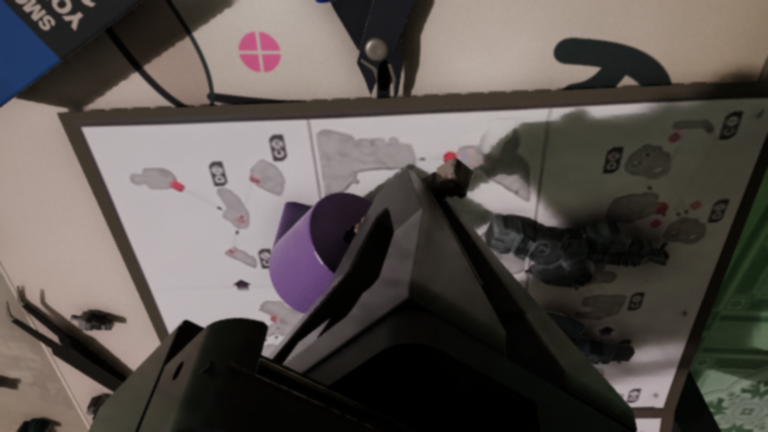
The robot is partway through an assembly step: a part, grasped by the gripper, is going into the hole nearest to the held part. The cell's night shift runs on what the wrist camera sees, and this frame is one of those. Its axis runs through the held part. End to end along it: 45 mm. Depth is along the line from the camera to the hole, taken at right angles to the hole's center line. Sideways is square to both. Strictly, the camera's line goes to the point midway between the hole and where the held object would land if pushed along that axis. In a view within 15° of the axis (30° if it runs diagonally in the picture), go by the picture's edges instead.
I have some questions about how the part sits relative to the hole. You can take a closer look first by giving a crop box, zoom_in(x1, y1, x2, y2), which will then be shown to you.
zoom_in(310, 180, 410, 280)
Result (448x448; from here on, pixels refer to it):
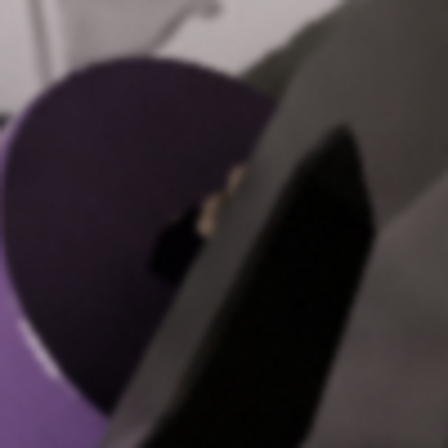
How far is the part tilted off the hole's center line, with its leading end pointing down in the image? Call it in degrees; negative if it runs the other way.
-5.9
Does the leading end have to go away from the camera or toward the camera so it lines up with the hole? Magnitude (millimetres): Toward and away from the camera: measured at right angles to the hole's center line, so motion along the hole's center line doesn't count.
Toward, 3.0 mm
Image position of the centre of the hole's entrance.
(203, 255)
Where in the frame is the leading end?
(242, 219)
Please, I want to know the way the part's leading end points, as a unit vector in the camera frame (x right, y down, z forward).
[-0.60, 0.35, 0.73]
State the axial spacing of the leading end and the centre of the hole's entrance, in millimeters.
2.3 mm
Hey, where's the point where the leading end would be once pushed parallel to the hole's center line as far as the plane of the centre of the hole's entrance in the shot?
(226, 233)
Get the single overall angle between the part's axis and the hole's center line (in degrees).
5.9 degrees
